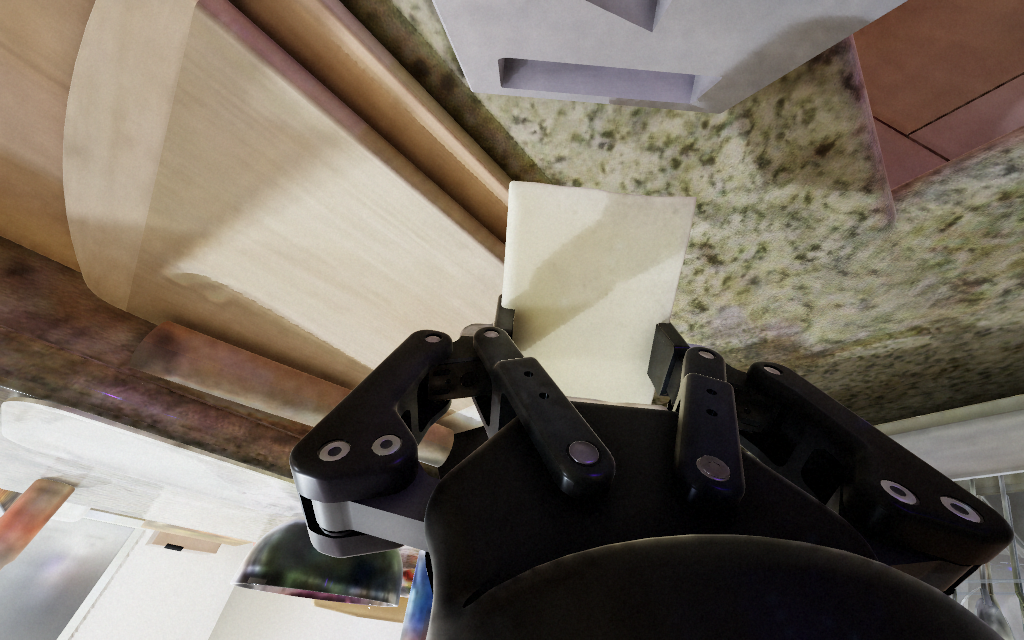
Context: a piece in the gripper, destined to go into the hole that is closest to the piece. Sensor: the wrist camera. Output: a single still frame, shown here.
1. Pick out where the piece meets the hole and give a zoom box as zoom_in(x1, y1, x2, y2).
zoom_in(390, 0, 930, 540)
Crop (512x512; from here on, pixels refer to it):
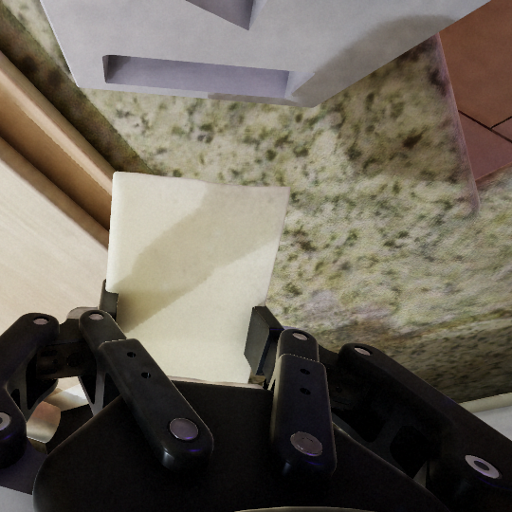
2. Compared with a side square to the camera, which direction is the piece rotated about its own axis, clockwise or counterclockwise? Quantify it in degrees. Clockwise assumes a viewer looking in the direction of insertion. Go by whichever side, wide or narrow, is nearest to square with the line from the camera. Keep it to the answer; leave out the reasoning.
10° clockwise
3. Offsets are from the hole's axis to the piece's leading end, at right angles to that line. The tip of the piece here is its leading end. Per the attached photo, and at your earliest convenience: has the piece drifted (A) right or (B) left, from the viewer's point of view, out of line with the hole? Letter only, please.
A
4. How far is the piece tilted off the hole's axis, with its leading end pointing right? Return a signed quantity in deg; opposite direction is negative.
0
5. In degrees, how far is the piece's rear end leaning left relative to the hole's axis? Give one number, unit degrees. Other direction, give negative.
0
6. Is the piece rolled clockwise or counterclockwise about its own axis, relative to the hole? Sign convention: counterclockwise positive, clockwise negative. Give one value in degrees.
-1
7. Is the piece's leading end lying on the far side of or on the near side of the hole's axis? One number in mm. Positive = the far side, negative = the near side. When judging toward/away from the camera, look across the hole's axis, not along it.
+9.8
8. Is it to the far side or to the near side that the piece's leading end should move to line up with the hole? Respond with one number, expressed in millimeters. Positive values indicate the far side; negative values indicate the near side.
-9.8
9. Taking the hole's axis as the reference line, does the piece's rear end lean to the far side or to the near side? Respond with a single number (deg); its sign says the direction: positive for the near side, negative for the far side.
-1
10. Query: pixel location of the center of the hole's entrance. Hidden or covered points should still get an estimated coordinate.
(200, 78)
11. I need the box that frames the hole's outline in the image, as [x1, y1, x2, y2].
[99, 53, 319, 98]
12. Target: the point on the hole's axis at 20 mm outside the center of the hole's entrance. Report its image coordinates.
(192, 137)
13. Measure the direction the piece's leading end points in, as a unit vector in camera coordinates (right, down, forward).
[0.09, -0.96, -0.27]
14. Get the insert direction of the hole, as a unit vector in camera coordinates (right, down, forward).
[0.09, -0.96, -0.25]
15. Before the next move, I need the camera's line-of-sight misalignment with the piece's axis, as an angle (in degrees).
84
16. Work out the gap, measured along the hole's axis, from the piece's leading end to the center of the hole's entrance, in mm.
34.4
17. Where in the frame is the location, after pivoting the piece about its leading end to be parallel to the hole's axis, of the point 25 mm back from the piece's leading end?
(188, 240)
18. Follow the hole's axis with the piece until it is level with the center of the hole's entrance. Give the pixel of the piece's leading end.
(210, 88)
